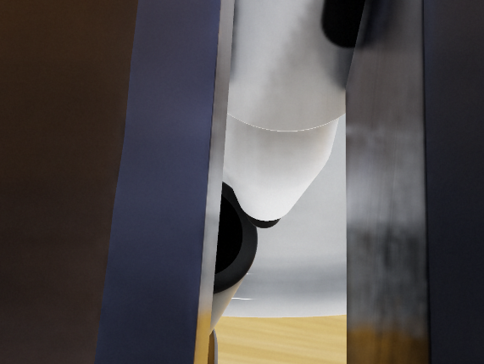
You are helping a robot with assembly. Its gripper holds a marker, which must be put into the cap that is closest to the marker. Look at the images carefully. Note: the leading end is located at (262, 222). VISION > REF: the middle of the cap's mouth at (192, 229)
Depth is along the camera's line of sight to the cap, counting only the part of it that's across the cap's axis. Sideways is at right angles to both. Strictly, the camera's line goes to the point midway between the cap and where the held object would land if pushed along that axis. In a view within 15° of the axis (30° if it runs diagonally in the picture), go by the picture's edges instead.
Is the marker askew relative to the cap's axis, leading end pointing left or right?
right
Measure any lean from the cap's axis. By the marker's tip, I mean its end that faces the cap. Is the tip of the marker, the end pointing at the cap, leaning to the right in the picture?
Yes
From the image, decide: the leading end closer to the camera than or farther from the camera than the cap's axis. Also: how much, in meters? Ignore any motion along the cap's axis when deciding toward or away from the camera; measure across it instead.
0.0003 m closer
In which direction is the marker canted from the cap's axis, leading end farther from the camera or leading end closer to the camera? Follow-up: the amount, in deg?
8° farther
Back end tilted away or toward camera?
toward
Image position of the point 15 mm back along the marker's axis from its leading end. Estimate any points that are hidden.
(276, 110)
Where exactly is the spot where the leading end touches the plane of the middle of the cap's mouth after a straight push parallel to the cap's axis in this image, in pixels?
(240, 260)
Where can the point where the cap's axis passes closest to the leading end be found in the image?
(211, 189)
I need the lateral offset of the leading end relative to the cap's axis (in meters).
0.0041
